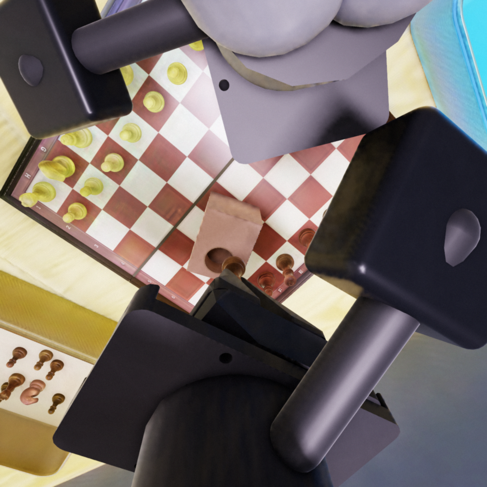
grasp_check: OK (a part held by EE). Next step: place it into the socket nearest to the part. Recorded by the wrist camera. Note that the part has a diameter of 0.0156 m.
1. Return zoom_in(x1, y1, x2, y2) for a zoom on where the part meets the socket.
zoom_in(180, 190, 290, 300)
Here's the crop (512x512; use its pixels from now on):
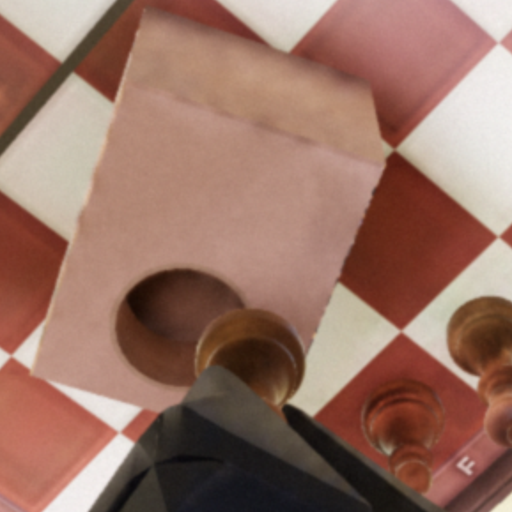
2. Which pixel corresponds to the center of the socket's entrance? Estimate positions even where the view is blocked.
(182, 328)
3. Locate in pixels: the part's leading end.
(250, 354)
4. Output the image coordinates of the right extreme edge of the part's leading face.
(304, 357)
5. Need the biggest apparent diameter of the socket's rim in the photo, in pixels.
135 px
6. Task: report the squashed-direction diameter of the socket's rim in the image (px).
117 px
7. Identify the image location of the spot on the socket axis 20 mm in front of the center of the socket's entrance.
(175, 395)
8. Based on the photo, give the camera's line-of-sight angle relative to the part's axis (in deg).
29 deg
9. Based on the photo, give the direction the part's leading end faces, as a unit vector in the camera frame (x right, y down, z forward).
[-0.04, -0.42, 0.91]
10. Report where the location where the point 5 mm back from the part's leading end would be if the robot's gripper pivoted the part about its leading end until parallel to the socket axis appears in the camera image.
(250, 372)
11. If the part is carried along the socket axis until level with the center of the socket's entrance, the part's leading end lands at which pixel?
(251, 305)
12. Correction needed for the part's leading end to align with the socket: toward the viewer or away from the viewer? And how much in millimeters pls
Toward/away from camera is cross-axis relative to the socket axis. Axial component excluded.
Away, 4.8 mm
